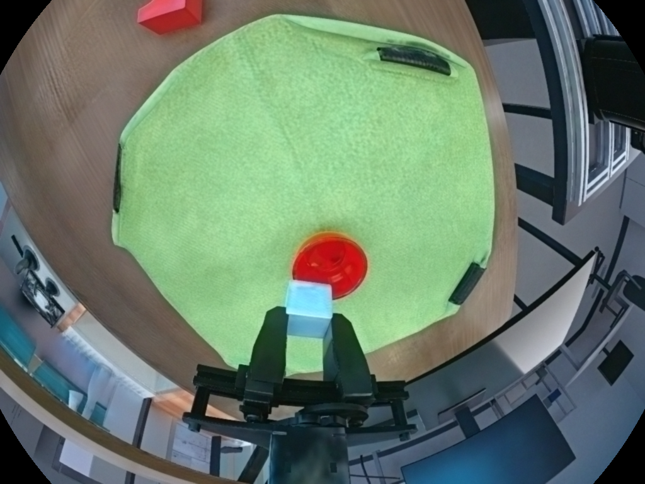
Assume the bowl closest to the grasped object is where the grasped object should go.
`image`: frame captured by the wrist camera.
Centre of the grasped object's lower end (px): x=307, y=293
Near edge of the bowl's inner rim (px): x=325, y=242
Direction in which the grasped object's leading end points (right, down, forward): [-0.01, -0.64, 0.77]
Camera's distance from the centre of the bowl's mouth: 15.4 cm
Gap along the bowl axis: 9 mm
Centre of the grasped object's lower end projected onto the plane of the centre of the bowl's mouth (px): x=305, y=285
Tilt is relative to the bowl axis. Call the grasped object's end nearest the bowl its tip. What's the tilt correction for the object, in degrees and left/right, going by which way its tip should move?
9.5° left
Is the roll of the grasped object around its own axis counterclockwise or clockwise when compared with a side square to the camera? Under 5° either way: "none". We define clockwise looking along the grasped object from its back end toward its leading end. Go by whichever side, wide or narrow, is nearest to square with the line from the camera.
Clockwise
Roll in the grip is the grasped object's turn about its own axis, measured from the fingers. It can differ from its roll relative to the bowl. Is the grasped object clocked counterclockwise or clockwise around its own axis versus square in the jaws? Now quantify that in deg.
Clockwise, 0.9°
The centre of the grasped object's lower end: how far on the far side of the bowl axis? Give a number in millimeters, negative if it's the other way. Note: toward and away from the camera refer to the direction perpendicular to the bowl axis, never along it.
6
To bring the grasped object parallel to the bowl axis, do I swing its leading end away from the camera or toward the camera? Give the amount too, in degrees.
Away, 10.5°
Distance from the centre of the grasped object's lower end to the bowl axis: 18 mm
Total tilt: 14.1°
